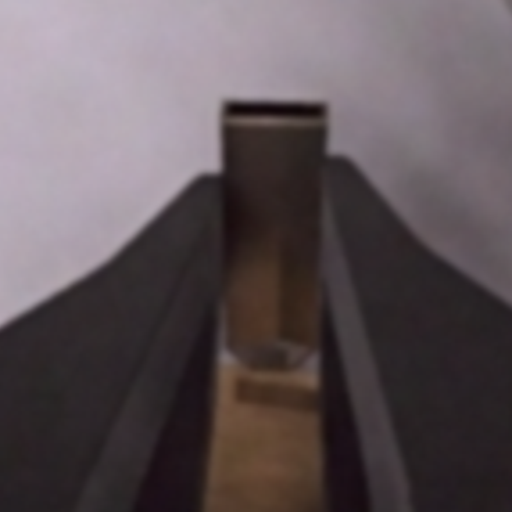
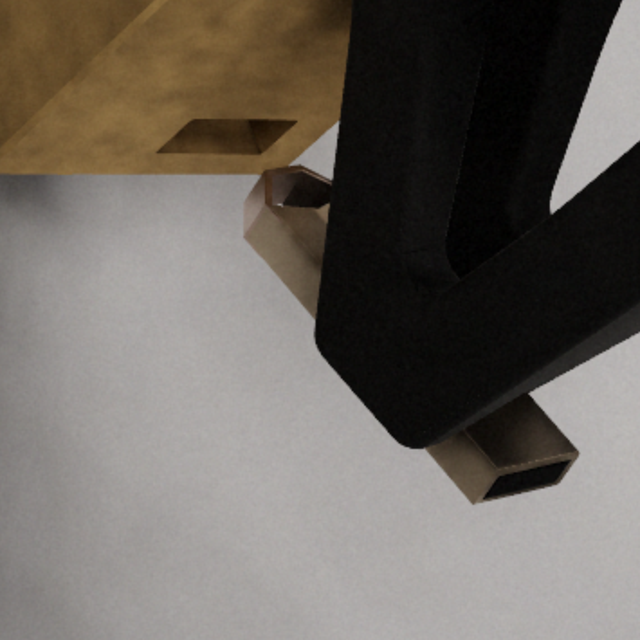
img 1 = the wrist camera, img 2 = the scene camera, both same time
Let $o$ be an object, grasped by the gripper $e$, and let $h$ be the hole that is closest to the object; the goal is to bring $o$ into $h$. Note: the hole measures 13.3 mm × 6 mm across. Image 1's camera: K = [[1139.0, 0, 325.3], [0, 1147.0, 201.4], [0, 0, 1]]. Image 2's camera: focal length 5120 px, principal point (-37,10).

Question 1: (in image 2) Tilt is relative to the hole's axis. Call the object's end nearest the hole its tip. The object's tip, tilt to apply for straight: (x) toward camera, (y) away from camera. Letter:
x
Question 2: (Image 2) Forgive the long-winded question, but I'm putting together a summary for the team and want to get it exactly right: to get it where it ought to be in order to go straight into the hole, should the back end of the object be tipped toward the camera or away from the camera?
Away
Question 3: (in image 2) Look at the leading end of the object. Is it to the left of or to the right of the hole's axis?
Right
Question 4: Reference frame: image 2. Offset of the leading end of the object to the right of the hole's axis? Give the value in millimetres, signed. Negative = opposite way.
2
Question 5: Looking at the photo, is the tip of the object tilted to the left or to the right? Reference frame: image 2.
To the left.
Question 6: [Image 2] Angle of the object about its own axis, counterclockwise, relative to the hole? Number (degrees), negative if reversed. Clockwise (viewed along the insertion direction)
0
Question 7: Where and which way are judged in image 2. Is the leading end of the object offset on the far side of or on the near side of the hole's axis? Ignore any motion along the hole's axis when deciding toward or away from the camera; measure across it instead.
Far side
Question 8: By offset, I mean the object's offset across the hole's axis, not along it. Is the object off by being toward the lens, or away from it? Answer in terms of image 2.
Away from the lens, 2 mm.
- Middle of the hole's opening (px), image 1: (285,396)
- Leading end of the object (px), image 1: (271,360)
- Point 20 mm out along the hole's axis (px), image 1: (310,257)
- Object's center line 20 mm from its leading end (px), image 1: (273,236)
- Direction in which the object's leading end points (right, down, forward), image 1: [-0.04, 0.81, 0.59]
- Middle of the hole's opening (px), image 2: (227,136)
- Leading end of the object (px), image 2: (271,183)
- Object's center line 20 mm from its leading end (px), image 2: (405,338)
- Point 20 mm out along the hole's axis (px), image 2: (307,327)
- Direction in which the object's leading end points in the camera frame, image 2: [-0.56, -0.67, 0.48]
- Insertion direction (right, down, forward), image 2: [-0.33, -0.84, 0.43]
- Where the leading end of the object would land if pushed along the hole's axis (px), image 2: (251,135)
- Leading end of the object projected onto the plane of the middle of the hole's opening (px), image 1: (265,395)
